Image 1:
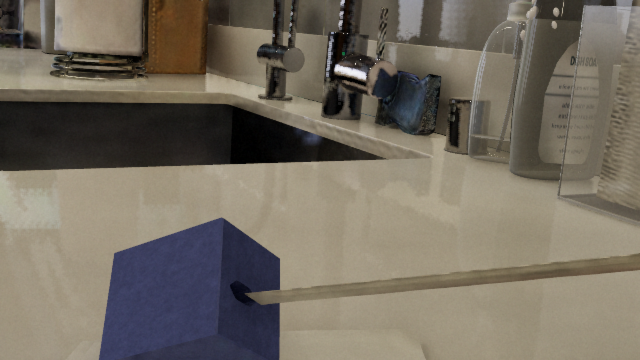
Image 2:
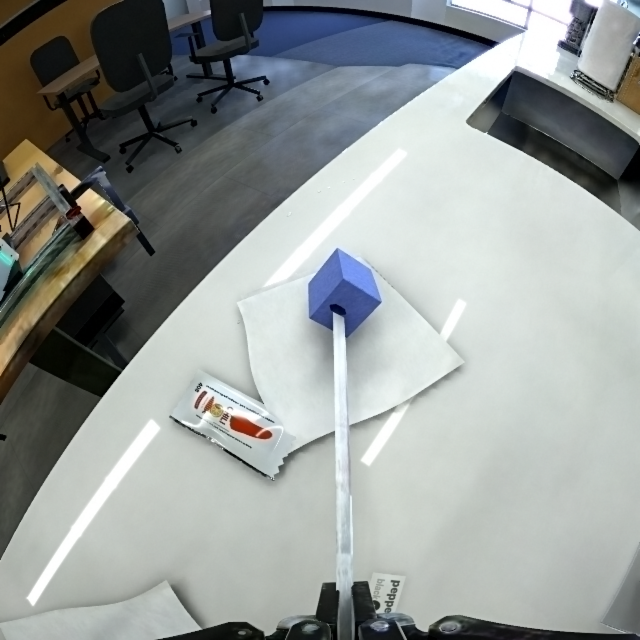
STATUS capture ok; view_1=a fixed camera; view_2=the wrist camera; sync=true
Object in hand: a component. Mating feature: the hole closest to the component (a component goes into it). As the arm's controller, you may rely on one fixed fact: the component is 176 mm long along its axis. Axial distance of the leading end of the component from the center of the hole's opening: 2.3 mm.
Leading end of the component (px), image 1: [253, 299]
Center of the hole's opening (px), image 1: [243, 293]
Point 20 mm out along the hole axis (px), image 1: [304, 276]
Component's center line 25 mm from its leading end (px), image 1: [332, 291]
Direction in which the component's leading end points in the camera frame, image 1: [-0.88, 0.15, 0.45]
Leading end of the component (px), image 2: [338, 314]
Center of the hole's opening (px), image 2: [337, 309]
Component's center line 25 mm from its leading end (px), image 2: [339, 346]
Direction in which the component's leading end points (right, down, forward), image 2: [0.01, -0.72, 0.70]
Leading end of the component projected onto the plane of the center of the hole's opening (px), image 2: [338, 312]
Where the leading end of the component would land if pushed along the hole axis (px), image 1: [246, 301]
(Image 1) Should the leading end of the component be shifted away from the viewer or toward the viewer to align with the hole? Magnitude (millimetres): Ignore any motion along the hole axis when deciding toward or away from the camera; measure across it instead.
1 mm toward
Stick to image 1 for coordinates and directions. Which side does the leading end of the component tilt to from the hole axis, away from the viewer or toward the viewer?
Away
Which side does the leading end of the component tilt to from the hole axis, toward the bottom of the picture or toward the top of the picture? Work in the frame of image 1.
Up
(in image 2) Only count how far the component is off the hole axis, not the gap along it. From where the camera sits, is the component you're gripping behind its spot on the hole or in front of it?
Behind
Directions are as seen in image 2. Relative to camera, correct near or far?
Near
